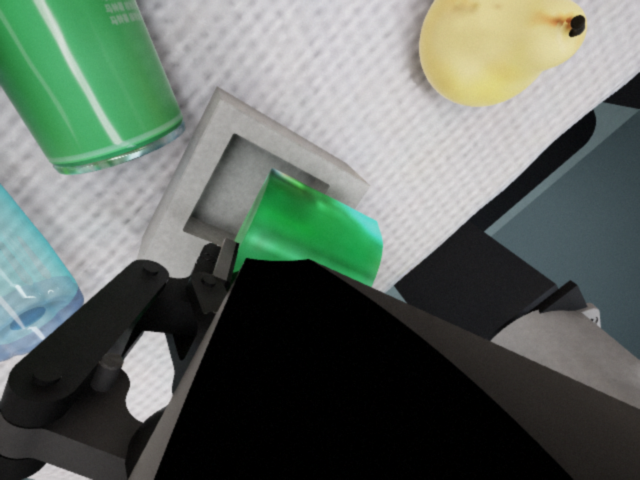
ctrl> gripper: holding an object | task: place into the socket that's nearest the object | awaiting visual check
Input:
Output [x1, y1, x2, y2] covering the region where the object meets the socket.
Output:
[130, 30, 470, 370]
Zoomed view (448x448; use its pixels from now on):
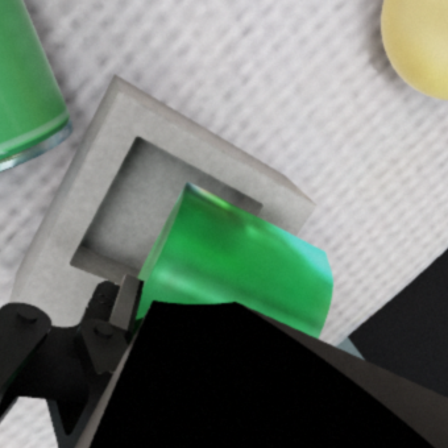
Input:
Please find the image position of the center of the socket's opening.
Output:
(168, 233)
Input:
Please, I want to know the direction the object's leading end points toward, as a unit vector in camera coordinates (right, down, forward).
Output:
[-0.03, -0.51, 0.86]
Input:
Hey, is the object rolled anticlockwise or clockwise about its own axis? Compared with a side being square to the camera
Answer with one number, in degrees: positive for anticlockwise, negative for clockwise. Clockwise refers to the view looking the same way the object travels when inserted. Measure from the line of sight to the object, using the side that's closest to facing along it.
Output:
-26
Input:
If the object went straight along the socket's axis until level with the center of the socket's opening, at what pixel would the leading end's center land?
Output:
(208, 249)
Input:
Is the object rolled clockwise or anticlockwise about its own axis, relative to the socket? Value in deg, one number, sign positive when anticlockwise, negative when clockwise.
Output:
4
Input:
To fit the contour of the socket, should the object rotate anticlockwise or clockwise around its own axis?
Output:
Clockwise
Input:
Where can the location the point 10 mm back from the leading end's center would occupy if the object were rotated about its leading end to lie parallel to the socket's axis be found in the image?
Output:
(228, 291)
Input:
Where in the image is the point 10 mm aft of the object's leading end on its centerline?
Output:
(221, 292)
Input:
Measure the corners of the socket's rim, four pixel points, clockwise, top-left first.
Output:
(136, 135), (264, 204), (194, 313), (68, 264)
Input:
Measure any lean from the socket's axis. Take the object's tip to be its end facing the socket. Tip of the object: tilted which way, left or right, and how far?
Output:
14° to the right
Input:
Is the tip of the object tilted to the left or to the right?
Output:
The tip is tilted to the right.
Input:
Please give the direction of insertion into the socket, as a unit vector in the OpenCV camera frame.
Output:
[-0.27, -0.47, 0.84]
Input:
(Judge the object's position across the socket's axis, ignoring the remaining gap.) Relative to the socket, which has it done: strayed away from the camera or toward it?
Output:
away
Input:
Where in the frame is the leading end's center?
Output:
(222, 279)
